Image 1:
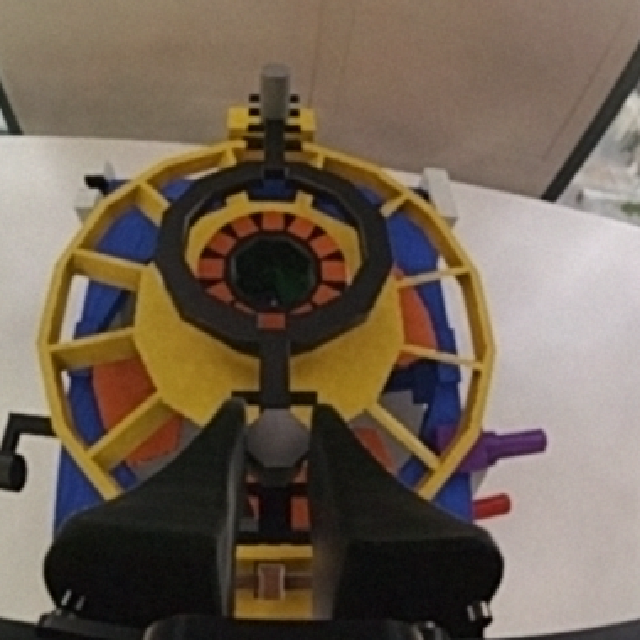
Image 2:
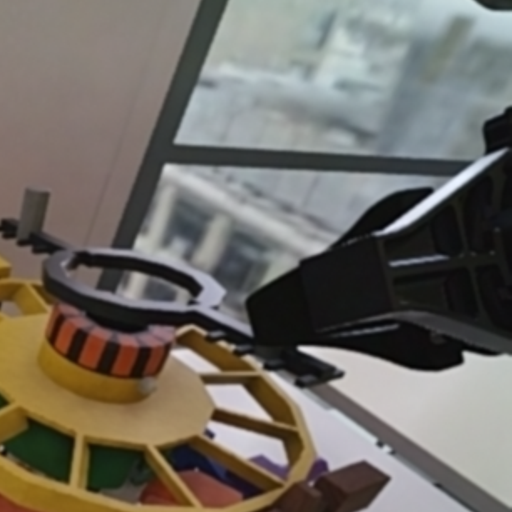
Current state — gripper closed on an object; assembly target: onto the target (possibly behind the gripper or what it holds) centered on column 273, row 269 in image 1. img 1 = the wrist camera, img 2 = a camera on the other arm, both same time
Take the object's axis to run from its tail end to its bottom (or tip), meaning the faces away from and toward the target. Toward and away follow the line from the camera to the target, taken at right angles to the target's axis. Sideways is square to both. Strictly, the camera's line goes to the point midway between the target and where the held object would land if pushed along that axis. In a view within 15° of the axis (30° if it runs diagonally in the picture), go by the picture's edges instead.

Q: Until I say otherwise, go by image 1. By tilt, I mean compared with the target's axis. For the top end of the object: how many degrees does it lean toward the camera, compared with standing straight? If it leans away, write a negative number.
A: -5°
